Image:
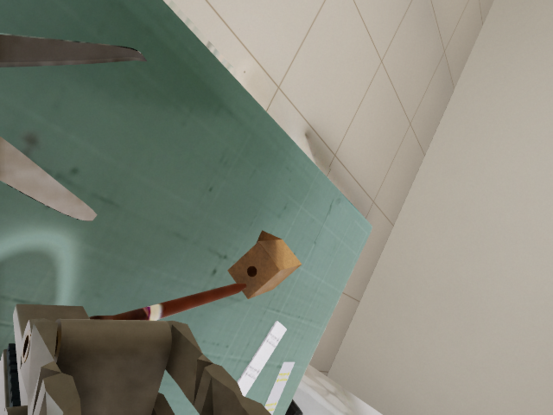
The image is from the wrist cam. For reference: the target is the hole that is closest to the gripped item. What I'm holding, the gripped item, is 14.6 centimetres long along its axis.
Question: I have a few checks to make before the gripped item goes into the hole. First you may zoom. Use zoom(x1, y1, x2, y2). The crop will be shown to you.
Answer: zoom(190, 230, 290, 330)
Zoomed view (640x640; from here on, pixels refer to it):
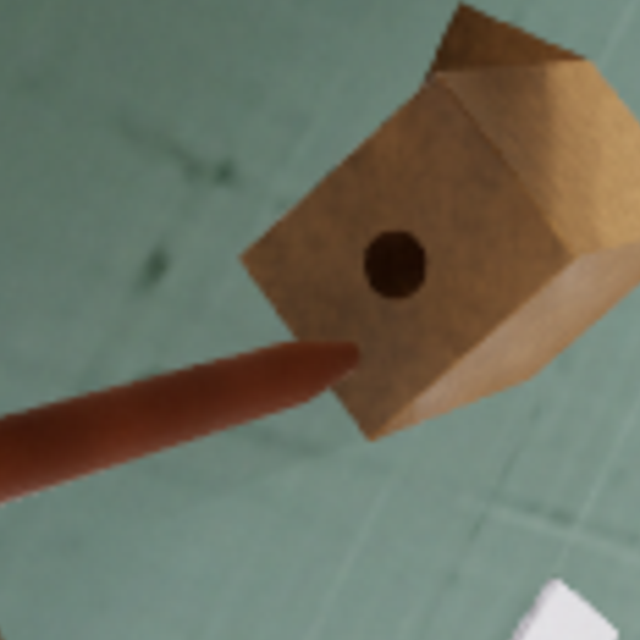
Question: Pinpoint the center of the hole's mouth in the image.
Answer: (395, 265)
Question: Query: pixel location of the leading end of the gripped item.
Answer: (346, 357)
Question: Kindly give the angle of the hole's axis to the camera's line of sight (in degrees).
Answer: 26
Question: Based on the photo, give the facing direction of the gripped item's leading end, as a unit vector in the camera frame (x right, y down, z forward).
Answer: [0.36, 0.05, 0.93]
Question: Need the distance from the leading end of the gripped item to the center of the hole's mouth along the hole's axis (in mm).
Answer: 10.8
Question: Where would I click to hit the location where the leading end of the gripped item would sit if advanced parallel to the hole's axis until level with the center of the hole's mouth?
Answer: (390, 343)
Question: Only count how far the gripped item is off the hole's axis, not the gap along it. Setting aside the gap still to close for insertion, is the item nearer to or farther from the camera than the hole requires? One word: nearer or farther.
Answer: farther
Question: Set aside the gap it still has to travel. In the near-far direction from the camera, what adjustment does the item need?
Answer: Move it nearer the camera.
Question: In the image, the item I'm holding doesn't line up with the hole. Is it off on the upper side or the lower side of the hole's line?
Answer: lower
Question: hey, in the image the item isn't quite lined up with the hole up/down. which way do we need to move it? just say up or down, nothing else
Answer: up
